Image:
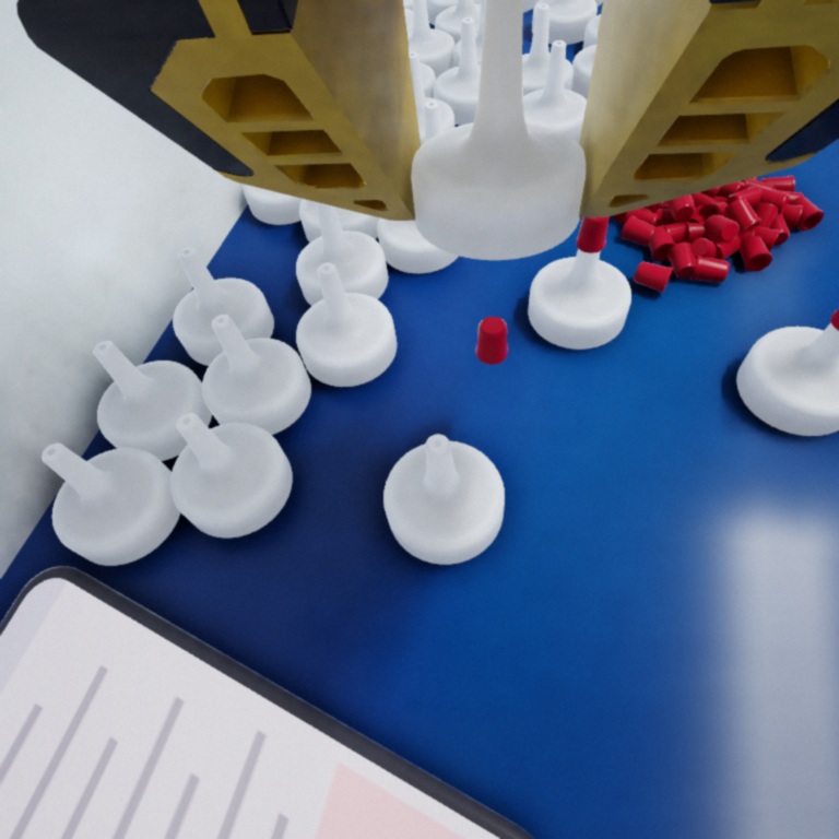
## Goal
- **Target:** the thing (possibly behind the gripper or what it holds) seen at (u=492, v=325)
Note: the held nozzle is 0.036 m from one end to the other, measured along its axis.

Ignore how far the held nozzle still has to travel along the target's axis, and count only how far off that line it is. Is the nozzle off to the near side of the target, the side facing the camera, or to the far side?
near
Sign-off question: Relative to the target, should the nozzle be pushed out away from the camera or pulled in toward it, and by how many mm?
Out away from the camera, 2 mm
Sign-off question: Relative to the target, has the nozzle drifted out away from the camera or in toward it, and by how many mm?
In toward the camera, 2 mm
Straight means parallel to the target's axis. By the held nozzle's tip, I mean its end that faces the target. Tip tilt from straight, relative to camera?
8° toward the camera.
